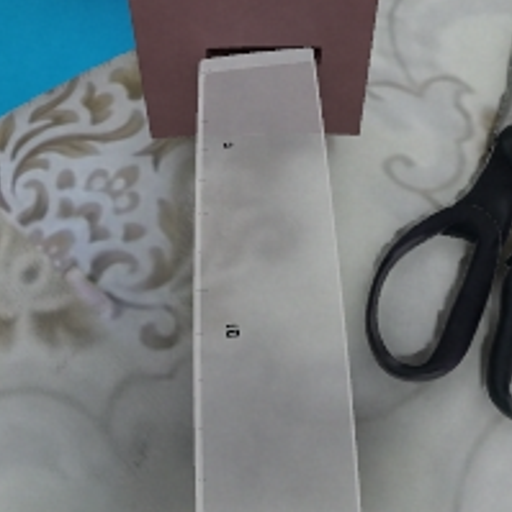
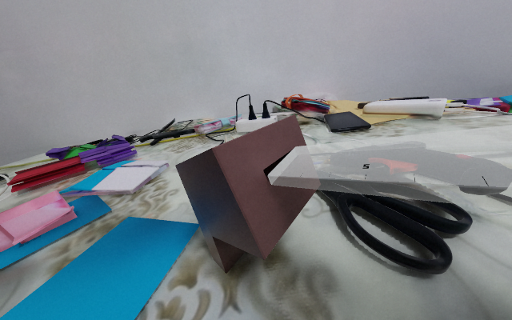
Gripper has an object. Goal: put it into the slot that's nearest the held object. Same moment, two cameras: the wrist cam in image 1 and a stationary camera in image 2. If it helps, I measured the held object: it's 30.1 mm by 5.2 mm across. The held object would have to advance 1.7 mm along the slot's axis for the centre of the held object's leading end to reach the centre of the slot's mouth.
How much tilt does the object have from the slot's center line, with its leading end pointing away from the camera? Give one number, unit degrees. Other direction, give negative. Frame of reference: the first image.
-8
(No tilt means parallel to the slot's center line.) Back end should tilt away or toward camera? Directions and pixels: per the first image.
toward
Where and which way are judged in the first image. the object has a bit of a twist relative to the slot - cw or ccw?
ccw
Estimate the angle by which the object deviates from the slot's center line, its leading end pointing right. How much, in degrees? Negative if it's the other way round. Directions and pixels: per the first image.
-1
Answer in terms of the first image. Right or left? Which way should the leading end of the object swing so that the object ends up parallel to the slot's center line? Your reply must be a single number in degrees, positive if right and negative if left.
1
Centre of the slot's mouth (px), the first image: (263, 55)
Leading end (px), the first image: (256, 59)
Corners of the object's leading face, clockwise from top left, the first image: (199, 59), (312, 46), (313, 60), (203, 72)
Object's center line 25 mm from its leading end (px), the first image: (259, 119)
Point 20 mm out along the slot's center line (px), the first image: (264, 93)
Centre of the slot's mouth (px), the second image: (283, 162)
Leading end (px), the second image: (284, 163)
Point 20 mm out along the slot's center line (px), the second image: (319, 155)
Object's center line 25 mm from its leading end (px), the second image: (337, 162)
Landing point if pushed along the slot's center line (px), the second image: (281, 164)
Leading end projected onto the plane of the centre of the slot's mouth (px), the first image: (256, 56)
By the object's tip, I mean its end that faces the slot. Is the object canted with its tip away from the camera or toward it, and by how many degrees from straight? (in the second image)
Tip toward the camera, 4°
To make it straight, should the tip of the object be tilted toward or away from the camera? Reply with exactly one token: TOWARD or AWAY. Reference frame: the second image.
AWAY
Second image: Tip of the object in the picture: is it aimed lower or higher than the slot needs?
higher
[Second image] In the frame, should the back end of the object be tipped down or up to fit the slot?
up
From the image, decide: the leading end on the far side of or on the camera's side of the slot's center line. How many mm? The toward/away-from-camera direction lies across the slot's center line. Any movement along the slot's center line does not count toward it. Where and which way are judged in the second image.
2 mm to the camera's side
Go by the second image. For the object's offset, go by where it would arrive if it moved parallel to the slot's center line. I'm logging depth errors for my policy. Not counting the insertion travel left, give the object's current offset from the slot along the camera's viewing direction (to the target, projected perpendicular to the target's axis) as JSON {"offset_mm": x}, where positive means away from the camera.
{"offset_mm": -2}
